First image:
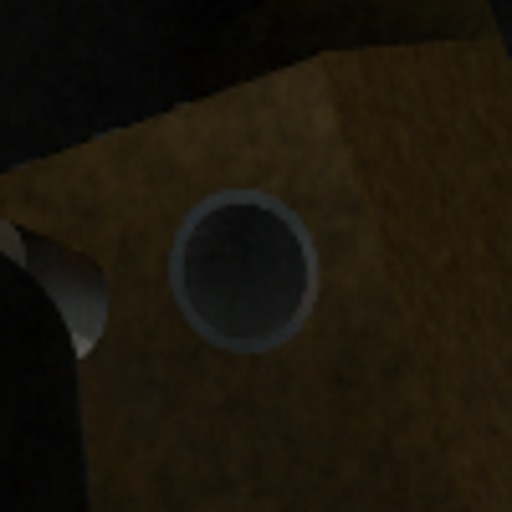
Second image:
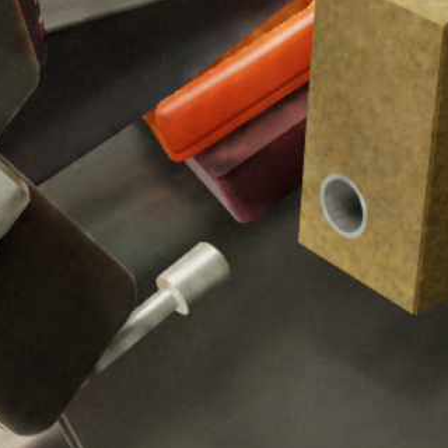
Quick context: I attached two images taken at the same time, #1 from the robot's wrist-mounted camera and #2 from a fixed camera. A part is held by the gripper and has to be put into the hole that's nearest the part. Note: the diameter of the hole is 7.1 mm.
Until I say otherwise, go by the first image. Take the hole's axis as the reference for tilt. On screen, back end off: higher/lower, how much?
Higher, 20°
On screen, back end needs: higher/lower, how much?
Lower, 20°
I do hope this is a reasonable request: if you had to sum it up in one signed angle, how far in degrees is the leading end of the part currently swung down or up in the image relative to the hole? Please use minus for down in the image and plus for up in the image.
-20°
